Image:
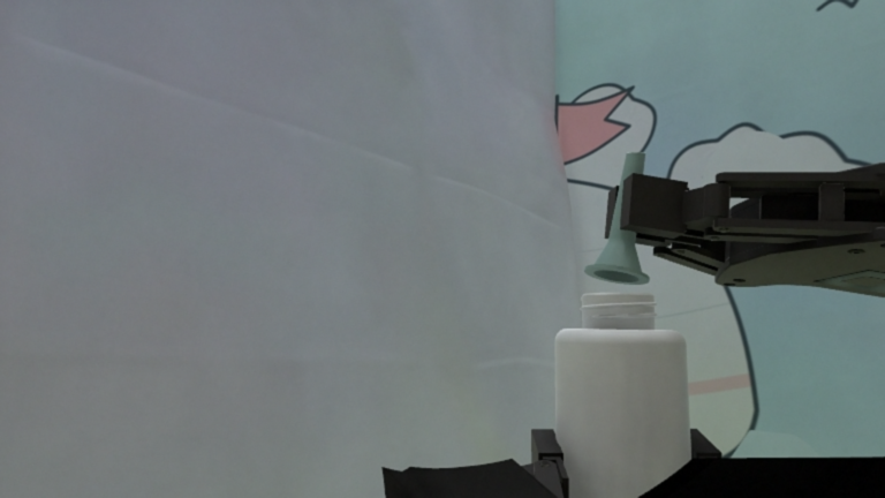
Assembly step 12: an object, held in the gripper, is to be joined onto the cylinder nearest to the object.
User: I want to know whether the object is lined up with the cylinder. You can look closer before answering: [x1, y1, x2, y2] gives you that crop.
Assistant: [510, 60, 760, 310]
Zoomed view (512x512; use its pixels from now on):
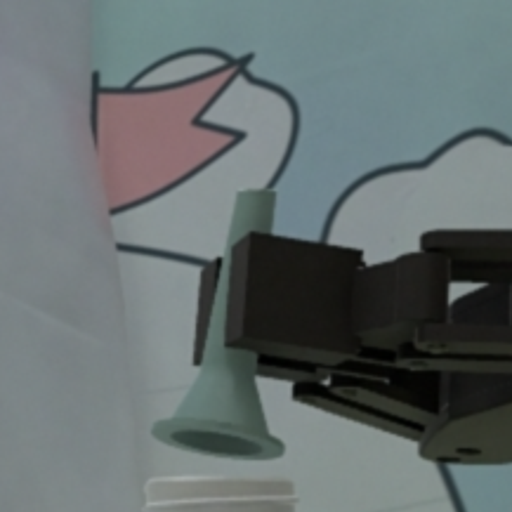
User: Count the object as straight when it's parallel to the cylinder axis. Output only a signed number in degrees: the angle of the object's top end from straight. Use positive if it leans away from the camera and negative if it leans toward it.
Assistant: 8
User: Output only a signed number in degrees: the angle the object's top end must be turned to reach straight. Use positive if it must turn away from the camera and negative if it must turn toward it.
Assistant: -8
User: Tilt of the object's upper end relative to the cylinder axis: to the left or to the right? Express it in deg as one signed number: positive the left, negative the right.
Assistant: -11
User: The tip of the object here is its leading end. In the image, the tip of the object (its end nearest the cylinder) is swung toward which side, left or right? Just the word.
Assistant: left
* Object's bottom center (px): (216, 443)
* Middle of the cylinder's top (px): (218, 478)
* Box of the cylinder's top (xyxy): [146, 474, 293, 481]
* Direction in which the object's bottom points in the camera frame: [-0.22, 0.95, -0.21]
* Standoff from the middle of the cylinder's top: 5.9 mm
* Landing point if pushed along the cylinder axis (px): (217, 478)
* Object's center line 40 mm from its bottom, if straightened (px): (206, 211)
